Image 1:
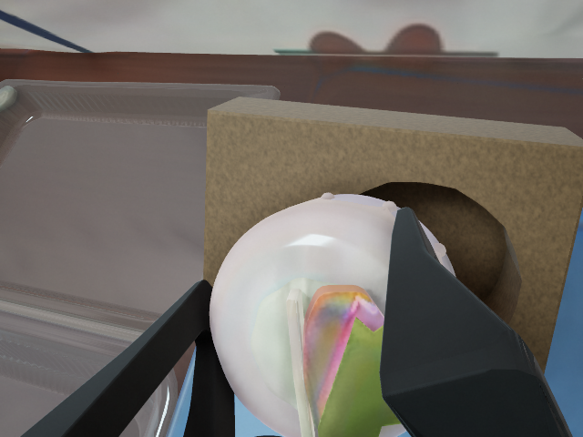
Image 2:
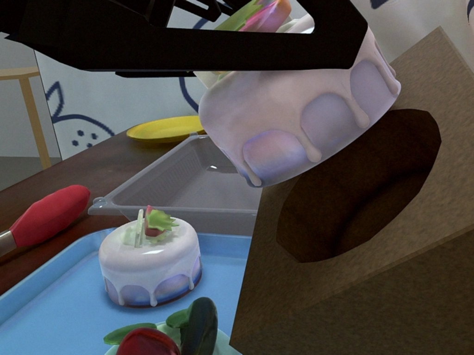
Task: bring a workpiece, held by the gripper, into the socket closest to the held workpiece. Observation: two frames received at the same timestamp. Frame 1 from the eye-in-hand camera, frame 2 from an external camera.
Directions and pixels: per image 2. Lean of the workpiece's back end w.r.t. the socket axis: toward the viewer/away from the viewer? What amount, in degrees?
6 degrees away
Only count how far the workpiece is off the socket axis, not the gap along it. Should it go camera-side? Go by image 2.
Yes.
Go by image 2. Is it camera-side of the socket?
No.
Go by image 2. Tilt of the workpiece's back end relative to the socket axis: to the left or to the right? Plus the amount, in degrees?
10 degrees right
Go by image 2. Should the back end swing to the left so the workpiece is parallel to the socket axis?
Yes
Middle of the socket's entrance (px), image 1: (409, 283)
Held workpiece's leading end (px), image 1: (349, 299)
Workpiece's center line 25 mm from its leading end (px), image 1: (328, 325)
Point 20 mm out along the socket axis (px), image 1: (409, 310)
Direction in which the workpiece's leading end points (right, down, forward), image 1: [0.32, -0.16, 0.93]
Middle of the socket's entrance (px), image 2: (348, 181)
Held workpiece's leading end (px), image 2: (318, 132)
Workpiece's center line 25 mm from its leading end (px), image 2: (281, 77)
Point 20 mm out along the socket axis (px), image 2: (310, 143)
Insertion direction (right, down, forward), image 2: [0.71, 0.64, 0.30]
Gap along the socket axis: 0.0140 m
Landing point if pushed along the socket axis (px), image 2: (342, 156)
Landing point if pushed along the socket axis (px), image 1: (353, 282)
